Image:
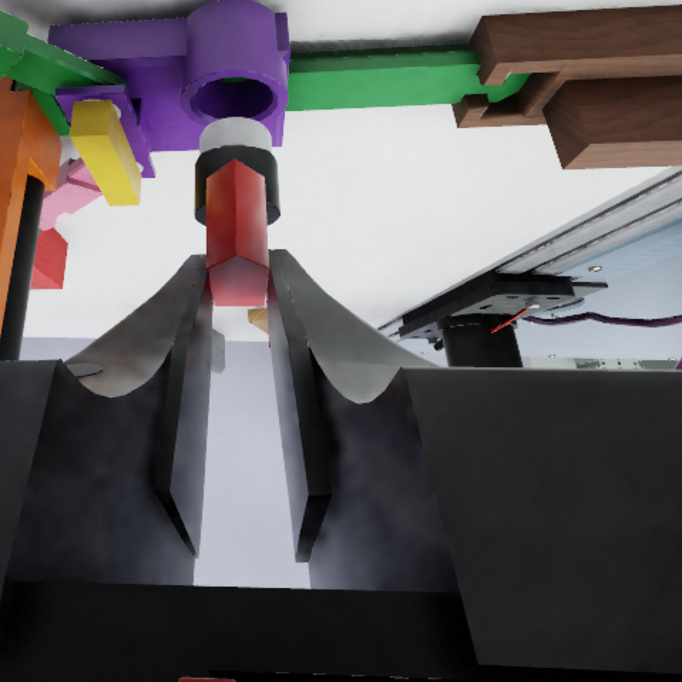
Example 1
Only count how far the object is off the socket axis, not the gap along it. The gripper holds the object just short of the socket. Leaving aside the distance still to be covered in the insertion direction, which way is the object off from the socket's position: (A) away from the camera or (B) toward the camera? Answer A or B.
B
